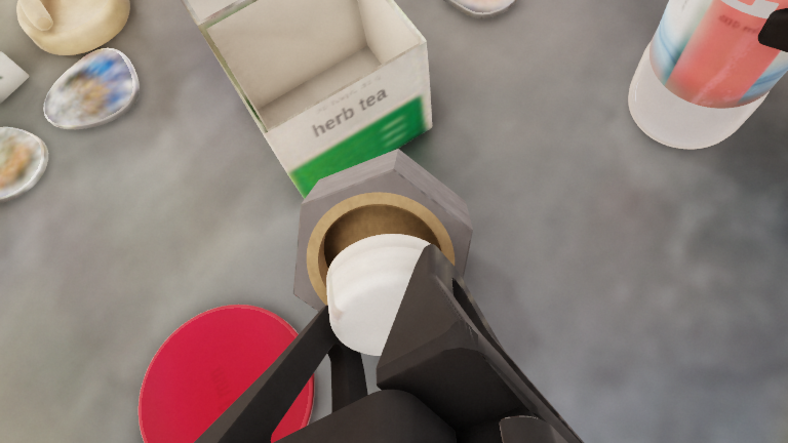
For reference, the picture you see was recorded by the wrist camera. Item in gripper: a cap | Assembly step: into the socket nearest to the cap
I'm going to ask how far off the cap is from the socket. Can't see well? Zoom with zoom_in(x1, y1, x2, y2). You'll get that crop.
zoom_in(240, 130, 510, 400)
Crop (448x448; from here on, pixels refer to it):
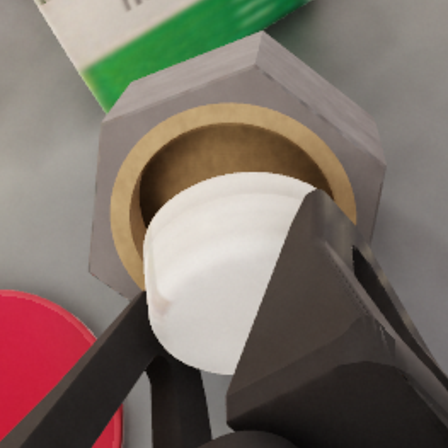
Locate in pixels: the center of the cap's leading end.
(244, 241)
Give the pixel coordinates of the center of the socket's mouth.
(232, 221)
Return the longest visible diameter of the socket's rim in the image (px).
208 px
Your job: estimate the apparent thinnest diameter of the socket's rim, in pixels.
189 px
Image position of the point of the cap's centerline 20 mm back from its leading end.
(253, 318)
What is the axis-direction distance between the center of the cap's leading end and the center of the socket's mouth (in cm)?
1.1 cm
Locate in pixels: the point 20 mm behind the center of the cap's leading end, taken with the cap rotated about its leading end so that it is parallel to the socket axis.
(238, 286)
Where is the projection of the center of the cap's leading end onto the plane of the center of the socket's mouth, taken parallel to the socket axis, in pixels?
(248, 221)
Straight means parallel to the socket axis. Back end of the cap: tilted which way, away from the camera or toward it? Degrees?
Away from the camera, 21.4°
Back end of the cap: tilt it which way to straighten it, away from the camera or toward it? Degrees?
Toward the camera, 21.4°
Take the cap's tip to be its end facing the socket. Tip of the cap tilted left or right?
Left
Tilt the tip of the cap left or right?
Right
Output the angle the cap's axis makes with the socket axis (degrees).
24.2°
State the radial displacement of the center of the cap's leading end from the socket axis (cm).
0.3 cm
